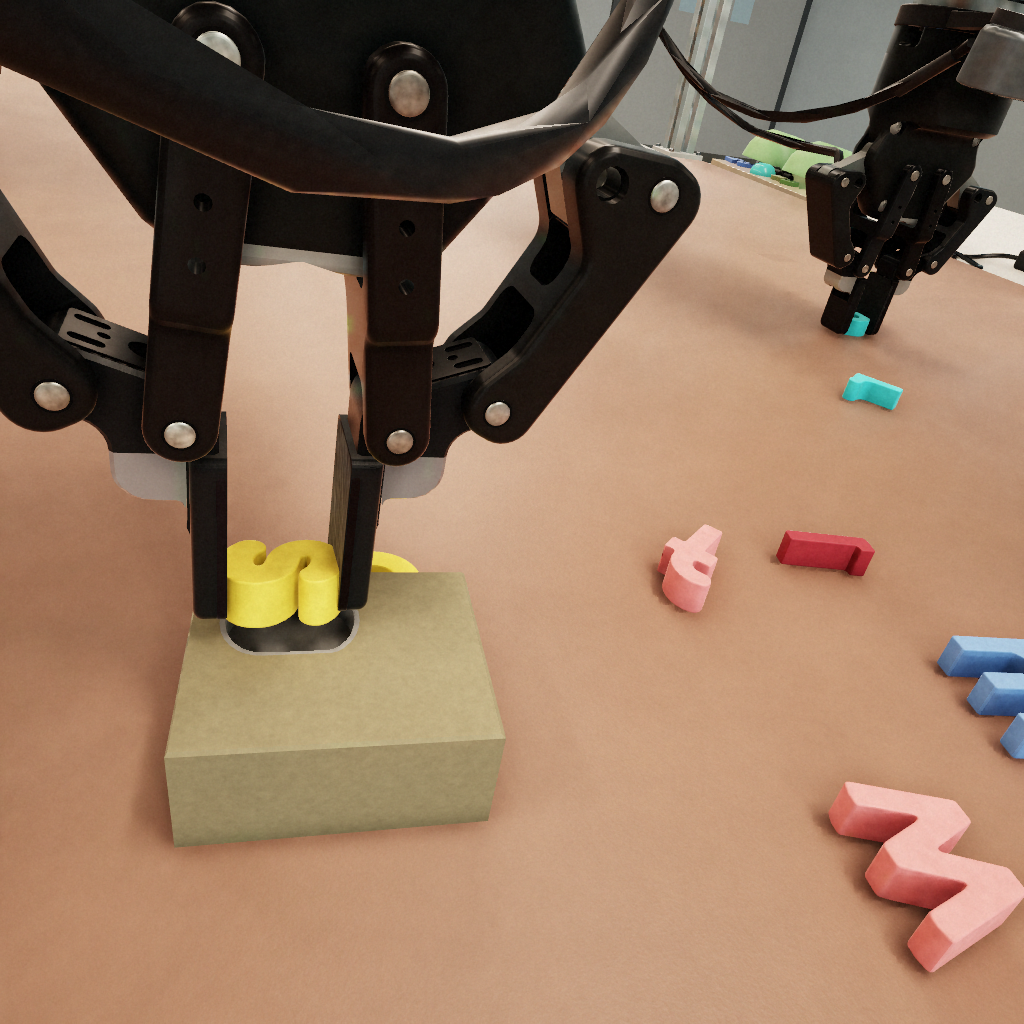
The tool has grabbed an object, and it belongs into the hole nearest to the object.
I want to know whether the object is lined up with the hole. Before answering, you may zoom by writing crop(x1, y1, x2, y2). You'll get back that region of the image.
crop(160, 460, 420, 720)
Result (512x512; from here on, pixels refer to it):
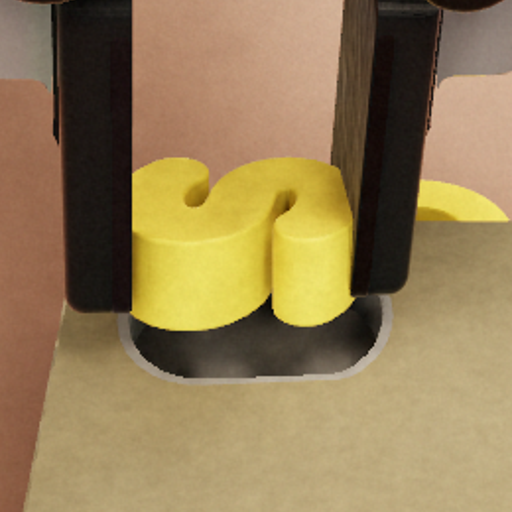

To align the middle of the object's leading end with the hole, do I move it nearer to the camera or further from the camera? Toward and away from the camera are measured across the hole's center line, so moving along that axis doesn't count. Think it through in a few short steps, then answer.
Lower end at (241, 282), hole at (258, 312)
Gap along the axis ≈ 2.6 mm
Pushed straight in, it lands at (241, 301)
Its miss has a component of 11.5 px further from the camera
Scale that way ≈ 5.9 px/mm
Offset = 11.5 / 5.9 = 1.9 mm
Answer: nearer

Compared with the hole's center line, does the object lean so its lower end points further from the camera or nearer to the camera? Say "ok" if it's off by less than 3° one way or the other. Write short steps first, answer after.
If it were straight, the object would be seen about 51° from end-on
It's seen about 59° from end-on
Its upper end leans 59 - 51 = 8° further from the camera, so its lower end points nearer to the camera
Answer: nearer

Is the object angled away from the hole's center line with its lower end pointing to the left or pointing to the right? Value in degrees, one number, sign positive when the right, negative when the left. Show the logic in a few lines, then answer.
Lower end at (241, 282)
10 mm back along its center line: (240, 202)
If it were straight, that would be at (241, 209)
The difference has a component of 0.8 px to the left
At about 9.73 px/mm, that's 0.8 / 9.73 = 0.1 mm
Its upper end leans asin(0.1 / 10) = 1° that way, so its lower end points to the right
Answer: +1

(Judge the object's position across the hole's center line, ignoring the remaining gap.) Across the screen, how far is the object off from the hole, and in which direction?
1.8 mm to the left

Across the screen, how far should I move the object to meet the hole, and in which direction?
1.8 mm to the right
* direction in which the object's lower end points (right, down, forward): [-0.11, 0.91, 0.40]
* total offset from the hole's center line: 2.7 mm
